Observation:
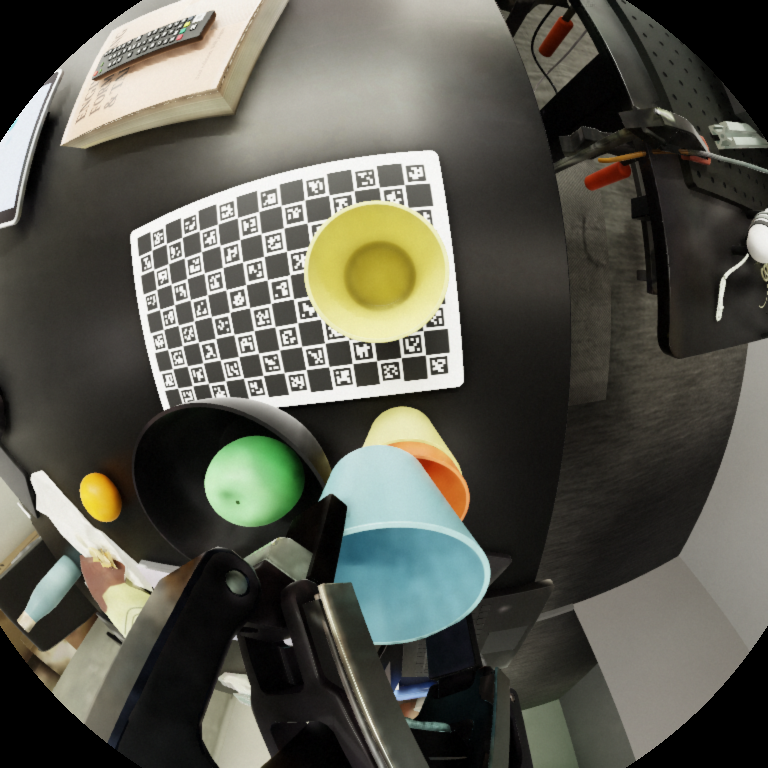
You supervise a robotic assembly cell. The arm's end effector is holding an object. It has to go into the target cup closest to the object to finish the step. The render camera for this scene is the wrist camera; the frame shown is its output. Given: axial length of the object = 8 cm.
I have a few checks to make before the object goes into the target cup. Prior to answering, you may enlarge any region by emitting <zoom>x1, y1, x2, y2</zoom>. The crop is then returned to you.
<zoom>180, 310, 550, 680</zoom>
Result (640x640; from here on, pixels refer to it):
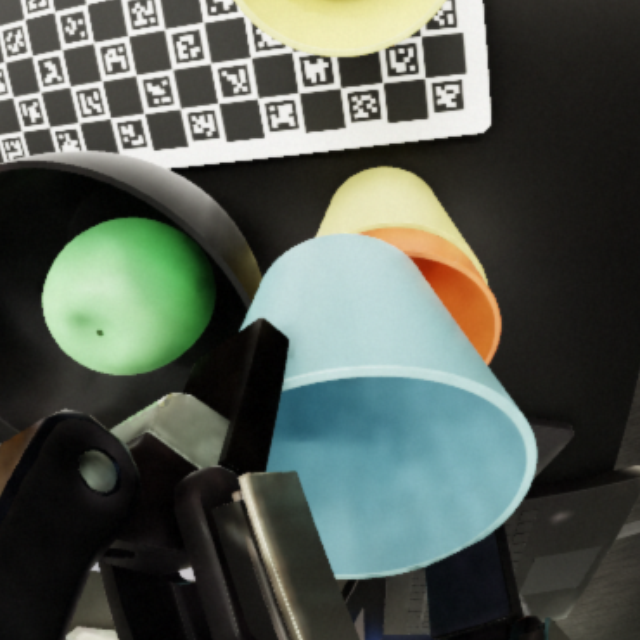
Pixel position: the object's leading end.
[342, 308]
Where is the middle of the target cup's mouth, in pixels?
[395, 341]
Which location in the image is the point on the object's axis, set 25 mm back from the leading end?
[347, 352]
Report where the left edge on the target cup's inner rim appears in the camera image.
[295, 342]
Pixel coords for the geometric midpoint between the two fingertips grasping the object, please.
[367, 418]
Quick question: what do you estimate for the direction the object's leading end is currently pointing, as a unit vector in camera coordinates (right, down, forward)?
[-0.07, -0.24, 0.97]
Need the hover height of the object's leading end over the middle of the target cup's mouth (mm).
5
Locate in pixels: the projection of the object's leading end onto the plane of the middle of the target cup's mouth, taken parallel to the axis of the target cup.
[343, 299]
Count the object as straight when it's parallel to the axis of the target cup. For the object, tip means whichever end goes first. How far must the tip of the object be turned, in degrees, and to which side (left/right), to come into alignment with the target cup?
5 degrees, right
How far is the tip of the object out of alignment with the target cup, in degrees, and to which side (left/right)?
5 degrees, left
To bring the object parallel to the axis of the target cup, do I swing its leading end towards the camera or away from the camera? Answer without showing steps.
Towards
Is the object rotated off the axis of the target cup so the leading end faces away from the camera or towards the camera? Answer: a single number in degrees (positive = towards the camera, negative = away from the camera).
-4
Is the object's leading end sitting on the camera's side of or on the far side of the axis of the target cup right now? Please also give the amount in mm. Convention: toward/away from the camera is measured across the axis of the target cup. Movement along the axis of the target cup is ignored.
20 mm to the camera's side
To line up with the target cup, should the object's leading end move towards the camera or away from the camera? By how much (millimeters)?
20 mm away
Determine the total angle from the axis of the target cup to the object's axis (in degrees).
6
